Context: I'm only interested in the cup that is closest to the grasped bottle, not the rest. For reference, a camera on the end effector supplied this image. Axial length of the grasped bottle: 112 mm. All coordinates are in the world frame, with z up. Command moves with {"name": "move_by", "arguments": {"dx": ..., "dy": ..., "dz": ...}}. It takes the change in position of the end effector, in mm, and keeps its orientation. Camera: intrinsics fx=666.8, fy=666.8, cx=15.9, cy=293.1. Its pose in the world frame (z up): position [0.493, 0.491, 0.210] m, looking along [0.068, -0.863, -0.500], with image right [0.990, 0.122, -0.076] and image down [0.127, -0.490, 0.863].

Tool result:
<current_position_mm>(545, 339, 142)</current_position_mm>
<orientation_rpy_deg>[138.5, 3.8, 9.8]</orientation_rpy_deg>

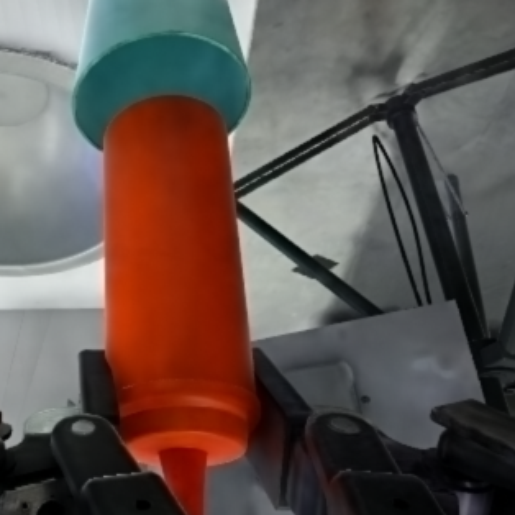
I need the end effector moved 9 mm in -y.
{"name": "move_by", "arguments": {"dx": 0, "dy": -9, "dz": 0}}
